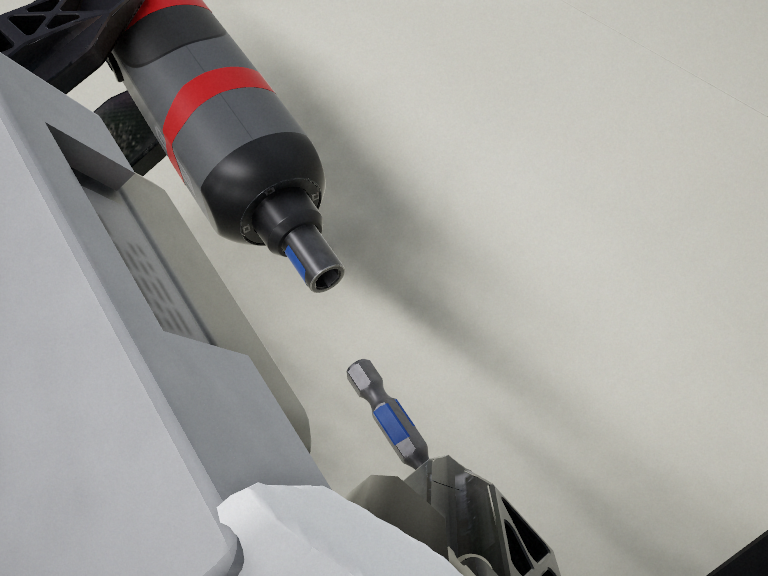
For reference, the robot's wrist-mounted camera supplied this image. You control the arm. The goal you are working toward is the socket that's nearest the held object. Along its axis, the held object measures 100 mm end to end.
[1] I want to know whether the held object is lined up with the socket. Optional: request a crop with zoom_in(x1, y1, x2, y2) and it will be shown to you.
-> zoom_in(230, 230, 480, 480)
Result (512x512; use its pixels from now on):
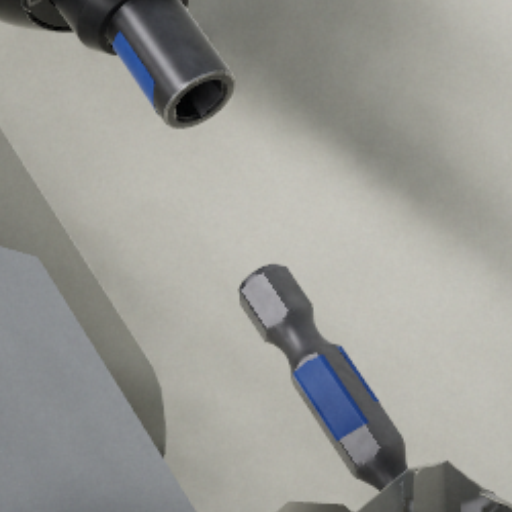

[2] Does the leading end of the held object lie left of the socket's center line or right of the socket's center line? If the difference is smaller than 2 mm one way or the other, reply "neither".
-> left

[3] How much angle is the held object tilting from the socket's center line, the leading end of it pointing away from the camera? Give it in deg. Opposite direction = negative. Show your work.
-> Leading end at (258,278)
20 mm back along its center line: (351,416)
If it were straight, that would be at (350,416)
The difference has a component of 0.8 px away from the camera
At about 2.7 px/mm, that's 0.8 / 2.7 = 0.3 mm
Its back end leans asin(0.3 / 20) = 1° that way, so its leading end points towards the camera
So: -1

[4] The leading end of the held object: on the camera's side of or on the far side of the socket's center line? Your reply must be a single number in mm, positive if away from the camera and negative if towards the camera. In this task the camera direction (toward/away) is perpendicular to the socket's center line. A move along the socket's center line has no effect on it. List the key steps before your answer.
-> Leading end at (258,278), socket at (200,101)
Gap along the axis ≈ 22.7 mm
Pushed straight in, it lands at (163,136)
Its miss has a component of 8.7 px away from the camera
Scale that way ≈ 4.01 px/mm
Offset = 8.7 / 4.01 = 2.2 mm
So: 2.2
